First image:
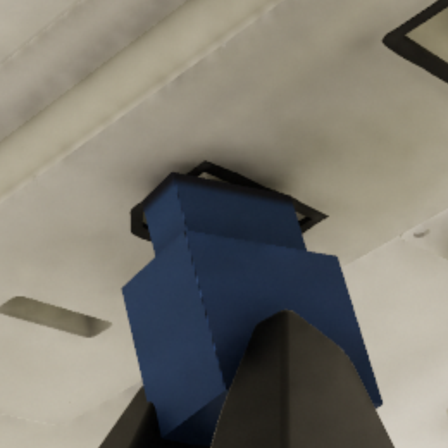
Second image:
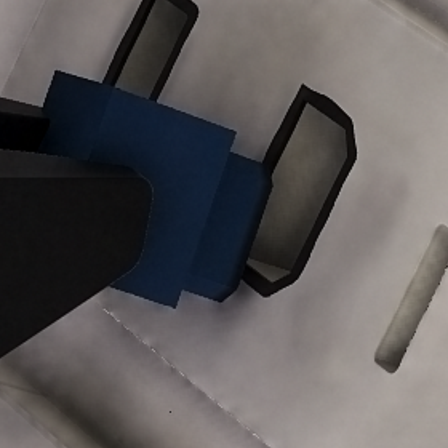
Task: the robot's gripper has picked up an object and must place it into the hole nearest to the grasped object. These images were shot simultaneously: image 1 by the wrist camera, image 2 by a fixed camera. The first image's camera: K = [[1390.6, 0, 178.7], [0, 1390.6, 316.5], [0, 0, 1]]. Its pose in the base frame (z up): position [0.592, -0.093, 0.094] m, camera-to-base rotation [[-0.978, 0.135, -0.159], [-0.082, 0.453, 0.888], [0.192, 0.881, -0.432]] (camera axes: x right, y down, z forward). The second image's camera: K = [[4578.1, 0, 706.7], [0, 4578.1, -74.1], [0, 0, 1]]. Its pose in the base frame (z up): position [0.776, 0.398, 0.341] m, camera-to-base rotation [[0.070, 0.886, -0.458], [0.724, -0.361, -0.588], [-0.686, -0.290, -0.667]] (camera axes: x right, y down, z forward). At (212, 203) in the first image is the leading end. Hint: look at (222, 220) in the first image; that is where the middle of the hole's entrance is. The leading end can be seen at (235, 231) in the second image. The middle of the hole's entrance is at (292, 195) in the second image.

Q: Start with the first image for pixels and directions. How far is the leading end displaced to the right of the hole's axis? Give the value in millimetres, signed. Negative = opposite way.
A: -0.6

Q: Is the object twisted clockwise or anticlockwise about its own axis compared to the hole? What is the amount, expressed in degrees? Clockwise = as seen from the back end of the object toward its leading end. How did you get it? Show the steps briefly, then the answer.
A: Across its leading end, its midline runs from (151, 191) to (269, 214)
Matched to the hole, that would run from (162, 183) to (259, 222)
So it's rolled about 12° anticlockwise
=> anticlockwise, 12°

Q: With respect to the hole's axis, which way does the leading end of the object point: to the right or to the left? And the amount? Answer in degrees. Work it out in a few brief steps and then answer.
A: Leading end at (212, 203)
10 mm back along its center line: (233, 281)
If it were straight, that would be at (231, 282)
The difference has a component of 2.3 px to the right
At about 9.35 px/mm, that's 2.3 / 9.35 = 0.2 mm
Its back end leans asin(0.2 / 10) = 1° that way, so its leading end points to the left
=> left, 1°

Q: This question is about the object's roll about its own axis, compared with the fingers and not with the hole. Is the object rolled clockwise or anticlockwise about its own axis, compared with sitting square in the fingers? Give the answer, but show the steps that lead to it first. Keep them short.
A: Across its leading end, its midline runs from (151, 191) to (269, 214)
Square in the fingers, that would run from (162, 182) to (258, 222)
So it's rolled about 13° anticlockwise
=> anticlockwise

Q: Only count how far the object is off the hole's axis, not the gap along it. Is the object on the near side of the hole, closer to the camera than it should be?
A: Yes

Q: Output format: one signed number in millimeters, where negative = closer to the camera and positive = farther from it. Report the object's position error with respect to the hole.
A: -7.9
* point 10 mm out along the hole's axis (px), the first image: (240, 296)
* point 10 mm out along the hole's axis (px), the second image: (226, 172)
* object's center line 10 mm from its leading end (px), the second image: (168, 207)
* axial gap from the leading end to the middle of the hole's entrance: 2.0 mm
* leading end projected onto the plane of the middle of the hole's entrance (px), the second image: (248, 235)
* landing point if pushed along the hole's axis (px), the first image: (208, 188)
